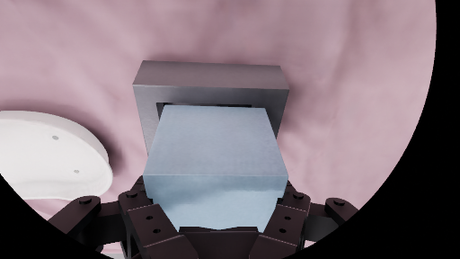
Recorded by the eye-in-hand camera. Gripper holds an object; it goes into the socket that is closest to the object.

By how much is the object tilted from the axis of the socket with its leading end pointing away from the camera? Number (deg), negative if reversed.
8
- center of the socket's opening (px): x=207, y=140
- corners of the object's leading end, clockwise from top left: x=164, y=104, x=265, y=107, x=253, y=179, x=170, y=179
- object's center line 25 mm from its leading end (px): x=214, y=168
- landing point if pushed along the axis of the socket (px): x=213, y=140
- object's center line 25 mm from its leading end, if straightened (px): x=214, y=171
